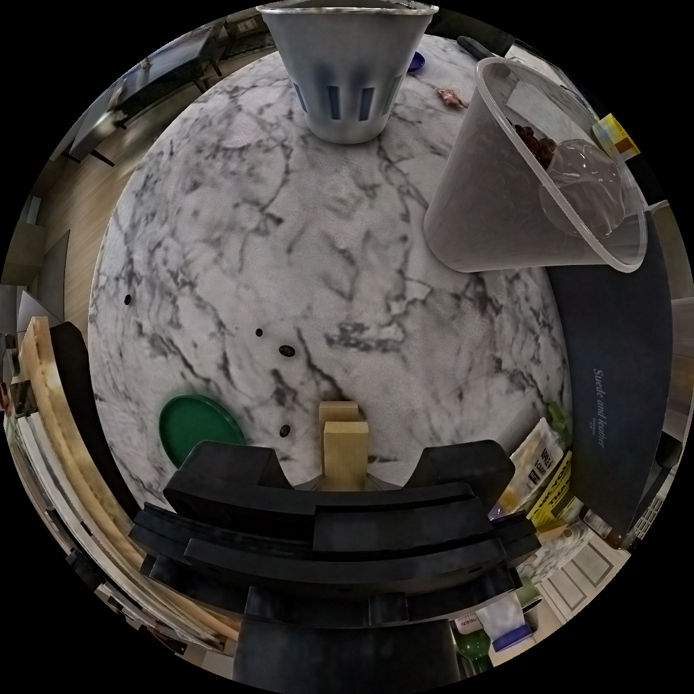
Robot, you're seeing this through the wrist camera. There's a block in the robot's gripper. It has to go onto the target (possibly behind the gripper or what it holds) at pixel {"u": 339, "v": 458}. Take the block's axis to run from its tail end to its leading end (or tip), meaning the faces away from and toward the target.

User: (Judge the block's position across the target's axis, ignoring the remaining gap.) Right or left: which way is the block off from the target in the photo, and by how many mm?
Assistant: Right, 4 mm

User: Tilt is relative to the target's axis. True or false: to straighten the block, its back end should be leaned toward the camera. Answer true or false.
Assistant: true

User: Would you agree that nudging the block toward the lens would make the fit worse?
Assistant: No

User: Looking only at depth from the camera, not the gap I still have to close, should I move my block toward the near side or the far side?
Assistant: Toward the near side.

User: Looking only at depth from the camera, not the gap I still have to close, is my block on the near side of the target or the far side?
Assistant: It's on the far side.
